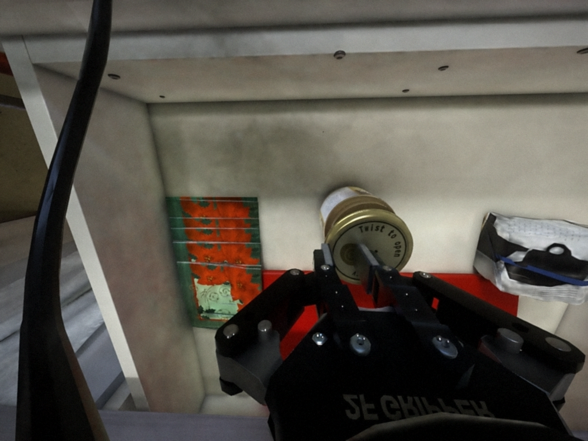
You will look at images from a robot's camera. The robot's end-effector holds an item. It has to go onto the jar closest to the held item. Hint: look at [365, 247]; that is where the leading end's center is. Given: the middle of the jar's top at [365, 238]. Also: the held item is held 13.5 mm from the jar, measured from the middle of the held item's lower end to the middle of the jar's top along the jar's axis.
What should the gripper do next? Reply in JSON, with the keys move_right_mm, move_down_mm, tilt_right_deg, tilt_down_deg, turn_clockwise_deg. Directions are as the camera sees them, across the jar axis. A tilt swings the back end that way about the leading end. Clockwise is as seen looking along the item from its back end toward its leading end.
{"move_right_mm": 3.9, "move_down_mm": -3.0, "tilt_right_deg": -1, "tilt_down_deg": -9, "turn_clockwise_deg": 0}
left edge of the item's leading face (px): [323, 246]
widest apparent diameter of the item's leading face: 88 px
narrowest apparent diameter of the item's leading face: 69 px
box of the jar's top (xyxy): [329, 203, 403, 269]
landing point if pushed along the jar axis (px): [361, 241]
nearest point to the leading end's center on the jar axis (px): [370, 244]
